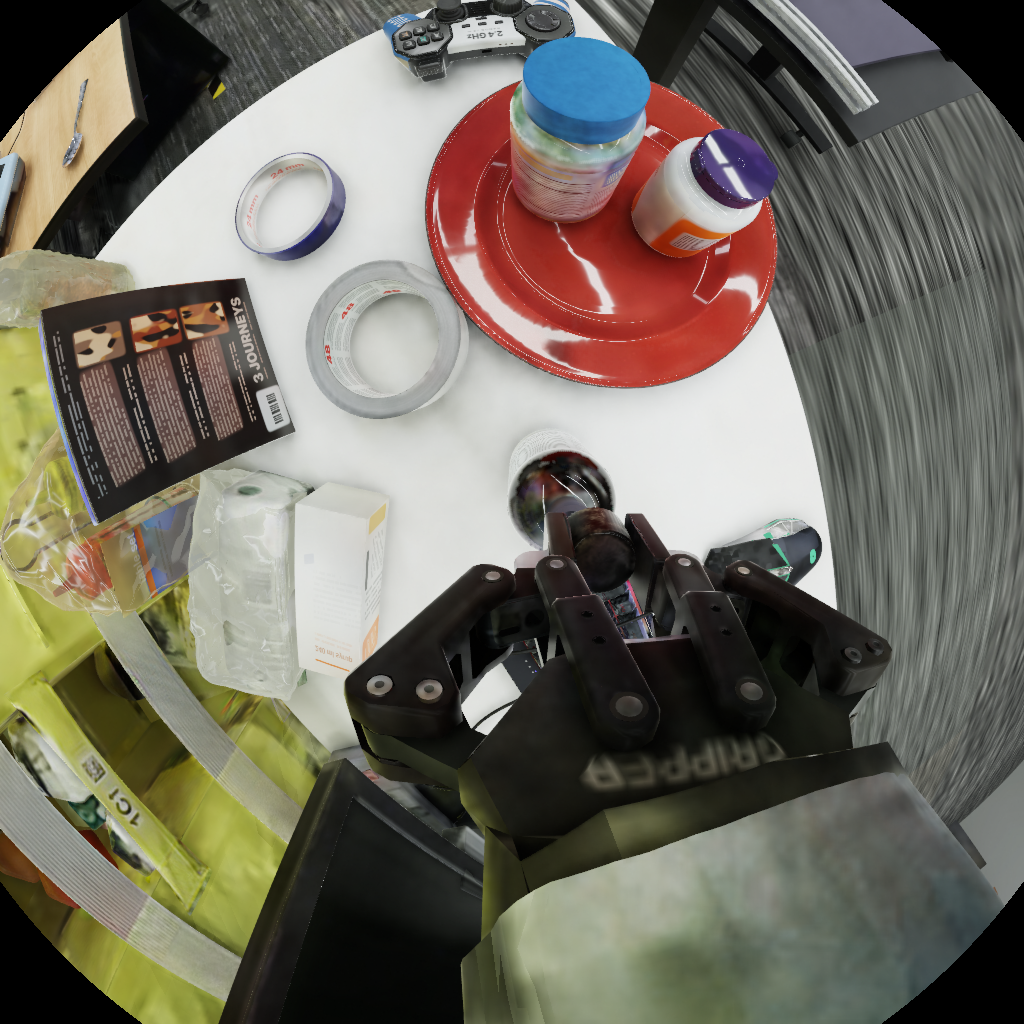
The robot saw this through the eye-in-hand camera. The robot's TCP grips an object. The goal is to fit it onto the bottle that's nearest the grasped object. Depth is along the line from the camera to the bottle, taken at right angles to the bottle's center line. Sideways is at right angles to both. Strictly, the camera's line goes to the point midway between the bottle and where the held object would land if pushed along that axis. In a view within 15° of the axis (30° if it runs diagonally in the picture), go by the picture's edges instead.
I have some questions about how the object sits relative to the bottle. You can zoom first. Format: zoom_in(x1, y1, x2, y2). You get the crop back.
zoom_in(480, 450, 630, 600)
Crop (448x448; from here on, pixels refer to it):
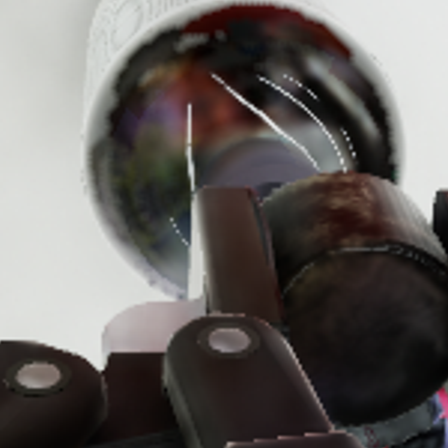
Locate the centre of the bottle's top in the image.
[274, 233]
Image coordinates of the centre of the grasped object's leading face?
[334, 262]
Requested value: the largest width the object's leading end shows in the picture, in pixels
204
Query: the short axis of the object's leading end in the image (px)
175
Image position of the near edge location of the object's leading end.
[299, 176]
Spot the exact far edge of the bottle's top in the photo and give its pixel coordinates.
[300, 295]
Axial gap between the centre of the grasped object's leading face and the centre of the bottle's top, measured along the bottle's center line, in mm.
26.4 mm
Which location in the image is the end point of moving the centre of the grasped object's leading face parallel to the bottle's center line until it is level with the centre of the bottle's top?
[304, 197]
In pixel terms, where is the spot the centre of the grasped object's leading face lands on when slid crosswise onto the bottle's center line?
[300, 302]
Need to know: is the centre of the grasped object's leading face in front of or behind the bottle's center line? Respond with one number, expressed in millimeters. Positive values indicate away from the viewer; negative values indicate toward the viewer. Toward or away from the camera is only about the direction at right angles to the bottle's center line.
-3.6
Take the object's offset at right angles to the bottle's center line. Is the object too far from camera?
No
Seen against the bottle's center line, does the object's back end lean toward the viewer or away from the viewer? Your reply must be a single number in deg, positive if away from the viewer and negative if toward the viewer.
+6
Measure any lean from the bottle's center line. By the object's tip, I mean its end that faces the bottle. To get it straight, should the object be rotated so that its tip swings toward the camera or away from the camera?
Away from the camera
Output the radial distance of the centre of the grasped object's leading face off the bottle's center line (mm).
7.1
